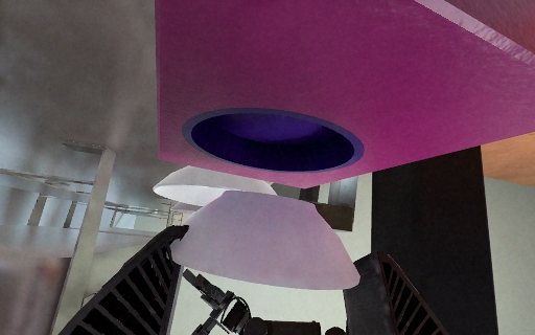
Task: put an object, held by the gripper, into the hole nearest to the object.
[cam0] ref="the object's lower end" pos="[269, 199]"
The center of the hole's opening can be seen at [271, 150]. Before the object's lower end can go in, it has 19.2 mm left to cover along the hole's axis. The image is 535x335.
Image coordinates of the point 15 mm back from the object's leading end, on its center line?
[263, 238]
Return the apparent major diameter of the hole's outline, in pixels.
164
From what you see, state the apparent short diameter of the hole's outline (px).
55
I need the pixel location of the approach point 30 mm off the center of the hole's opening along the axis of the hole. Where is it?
[262, 226]
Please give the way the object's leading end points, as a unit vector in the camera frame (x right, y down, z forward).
[0.15, -0.97, 0.21]
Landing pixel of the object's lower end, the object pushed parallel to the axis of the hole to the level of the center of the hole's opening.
[274, 152]
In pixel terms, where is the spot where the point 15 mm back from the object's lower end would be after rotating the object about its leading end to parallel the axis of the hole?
[264, 238]
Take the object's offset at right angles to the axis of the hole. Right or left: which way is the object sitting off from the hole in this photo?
right
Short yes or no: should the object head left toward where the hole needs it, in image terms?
Yes
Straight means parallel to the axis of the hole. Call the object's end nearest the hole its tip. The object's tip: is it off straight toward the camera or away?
Toward, by 3°.
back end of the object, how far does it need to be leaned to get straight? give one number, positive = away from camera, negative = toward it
-3°
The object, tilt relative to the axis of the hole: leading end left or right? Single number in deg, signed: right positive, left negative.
2
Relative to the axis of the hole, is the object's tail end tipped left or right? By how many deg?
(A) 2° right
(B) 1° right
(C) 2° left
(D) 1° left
C
